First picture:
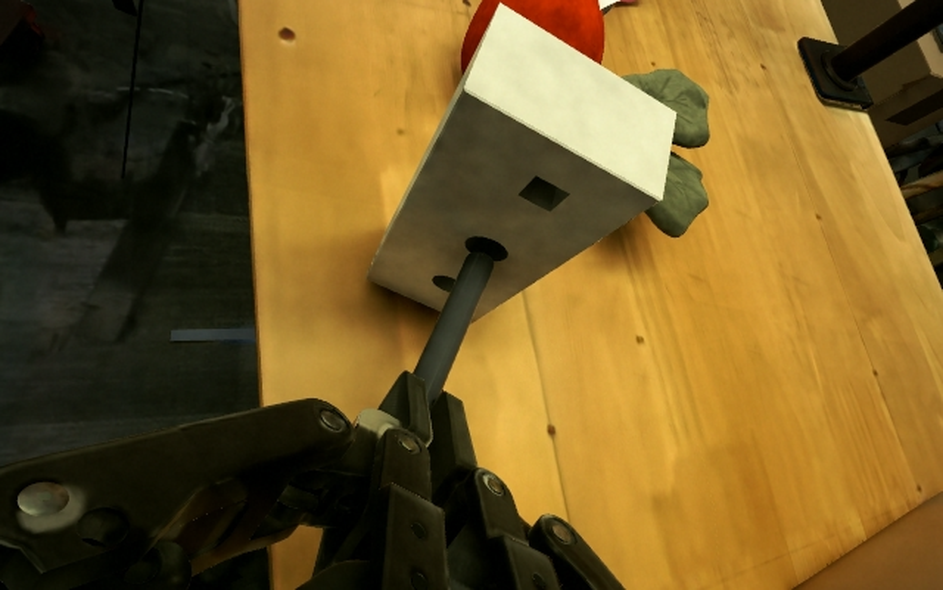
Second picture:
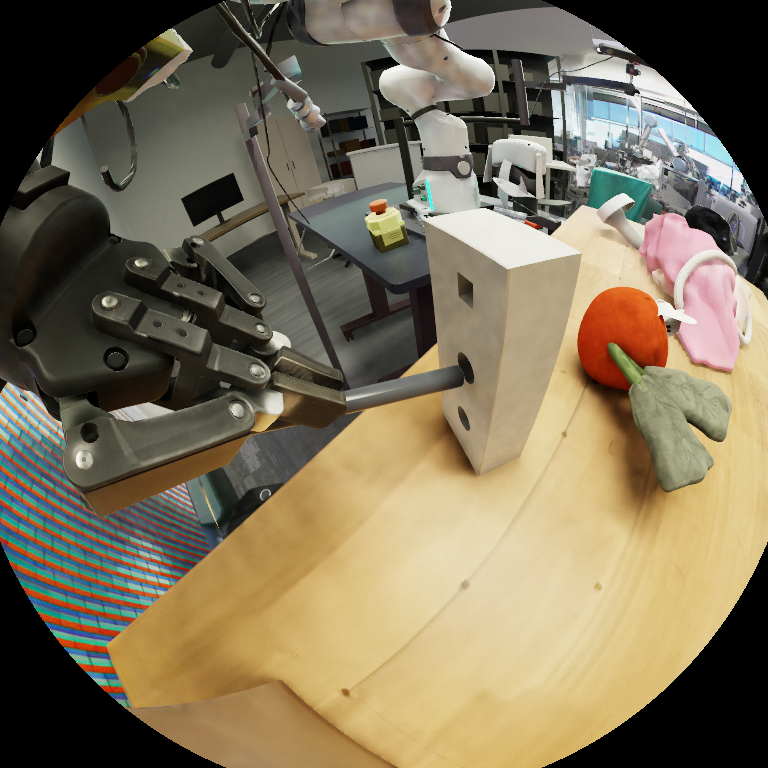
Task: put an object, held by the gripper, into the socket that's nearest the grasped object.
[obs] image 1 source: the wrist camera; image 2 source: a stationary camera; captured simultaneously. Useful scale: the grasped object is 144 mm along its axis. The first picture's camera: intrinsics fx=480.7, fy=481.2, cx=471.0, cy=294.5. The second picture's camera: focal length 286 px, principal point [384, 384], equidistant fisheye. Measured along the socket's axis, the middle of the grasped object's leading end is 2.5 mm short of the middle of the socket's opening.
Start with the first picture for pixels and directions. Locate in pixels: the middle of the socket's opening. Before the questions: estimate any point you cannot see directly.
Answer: [486, 249]
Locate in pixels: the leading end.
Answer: [482, 258]
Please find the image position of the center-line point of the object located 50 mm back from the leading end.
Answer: [433, 371]
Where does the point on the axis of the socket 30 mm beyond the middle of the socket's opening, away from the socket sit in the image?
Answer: [463, 318]
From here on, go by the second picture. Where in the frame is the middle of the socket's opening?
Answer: [465, 368]
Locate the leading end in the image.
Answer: [461, 375]
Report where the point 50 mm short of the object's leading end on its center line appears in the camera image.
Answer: [363, 398]
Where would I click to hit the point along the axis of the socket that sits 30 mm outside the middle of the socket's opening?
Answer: [409, 389]
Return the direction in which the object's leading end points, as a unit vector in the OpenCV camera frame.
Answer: [0.97, -0.23, 0.06]
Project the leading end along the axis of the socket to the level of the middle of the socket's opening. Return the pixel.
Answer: [465, 373]
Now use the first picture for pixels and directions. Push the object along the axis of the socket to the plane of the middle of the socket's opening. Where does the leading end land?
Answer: [483, 253]
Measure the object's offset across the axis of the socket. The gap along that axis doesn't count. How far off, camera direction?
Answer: 3 mm too far from the camera.
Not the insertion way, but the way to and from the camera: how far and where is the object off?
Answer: 3 mm too far from the camera
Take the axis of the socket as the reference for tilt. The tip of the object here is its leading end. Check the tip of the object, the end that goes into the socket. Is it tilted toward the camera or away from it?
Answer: Away from it
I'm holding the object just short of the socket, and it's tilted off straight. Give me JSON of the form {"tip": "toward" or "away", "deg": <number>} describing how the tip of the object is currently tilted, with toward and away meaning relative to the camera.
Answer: {"tip": "away", "deg": 6}
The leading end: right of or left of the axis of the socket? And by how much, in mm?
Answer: 0 mm
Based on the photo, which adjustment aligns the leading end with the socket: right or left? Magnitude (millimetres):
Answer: 0 mm
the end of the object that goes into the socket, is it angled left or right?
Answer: right
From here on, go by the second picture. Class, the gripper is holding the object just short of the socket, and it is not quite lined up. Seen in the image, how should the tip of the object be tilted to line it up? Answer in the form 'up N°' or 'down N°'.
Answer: up 7°
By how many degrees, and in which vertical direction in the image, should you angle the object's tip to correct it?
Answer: 7° up
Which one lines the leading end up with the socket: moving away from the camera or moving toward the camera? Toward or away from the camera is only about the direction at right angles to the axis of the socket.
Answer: Toward
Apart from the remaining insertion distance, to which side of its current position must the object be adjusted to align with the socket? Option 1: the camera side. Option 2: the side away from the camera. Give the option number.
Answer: 1
